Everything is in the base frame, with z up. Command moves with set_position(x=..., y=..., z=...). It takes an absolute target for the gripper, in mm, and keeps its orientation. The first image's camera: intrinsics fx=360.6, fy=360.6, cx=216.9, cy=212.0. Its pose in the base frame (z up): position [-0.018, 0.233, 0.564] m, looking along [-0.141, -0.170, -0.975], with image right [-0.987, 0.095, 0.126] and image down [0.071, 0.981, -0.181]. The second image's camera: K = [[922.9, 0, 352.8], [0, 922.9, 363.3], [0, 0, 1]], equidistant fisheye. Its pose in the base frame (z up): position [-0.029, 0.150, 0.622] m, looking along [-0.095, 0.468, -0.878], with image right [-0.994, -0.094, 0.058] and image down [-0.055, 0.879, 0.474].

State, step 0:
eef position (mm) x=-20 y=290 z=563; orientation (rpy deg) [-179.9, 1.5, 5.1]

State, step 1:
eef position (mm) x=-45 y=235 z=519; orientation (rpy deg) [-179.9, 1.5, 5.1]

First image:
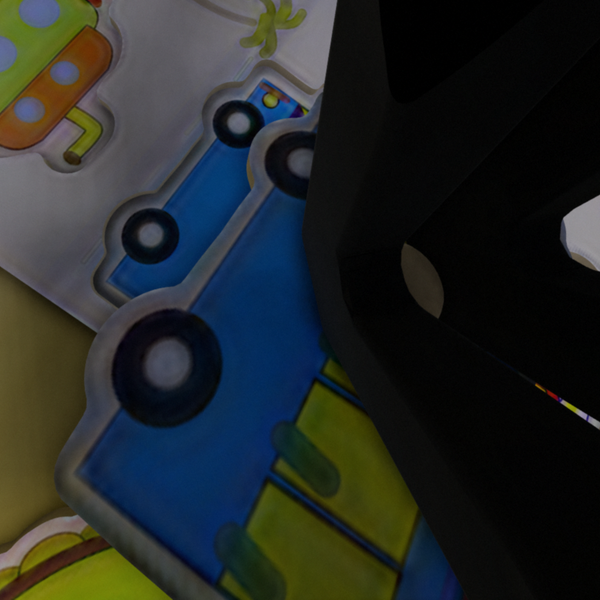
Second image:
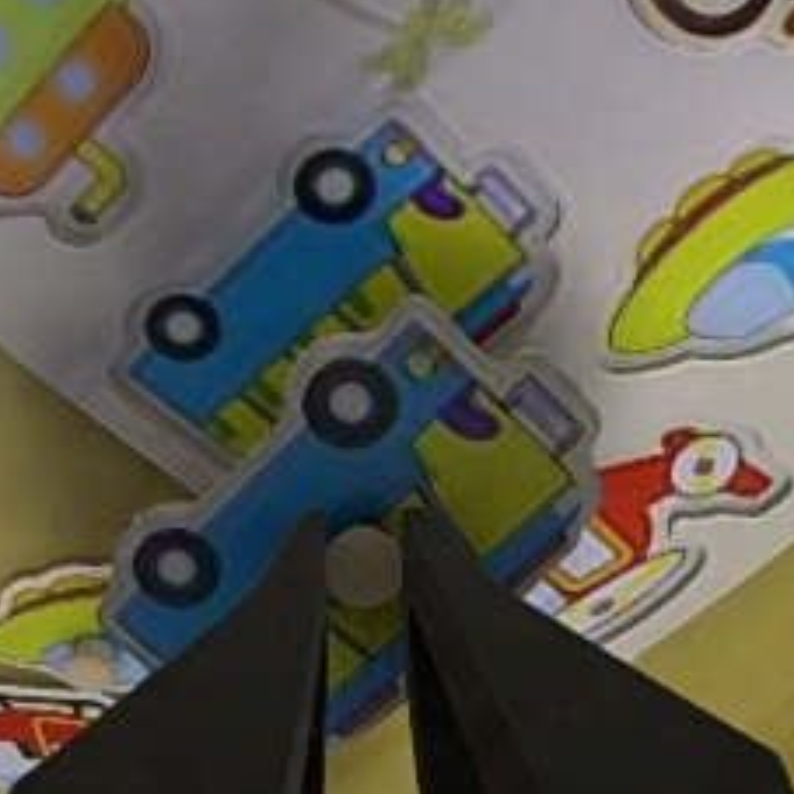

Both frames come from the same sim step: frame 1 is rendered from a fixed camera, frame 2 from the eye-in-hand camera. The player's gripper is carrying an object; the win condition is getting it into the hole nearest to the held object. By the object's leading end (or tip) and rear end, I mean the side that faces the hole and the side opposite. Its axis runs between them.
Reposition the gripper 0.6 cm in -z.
set_position(x=-45, y=235, z=513)
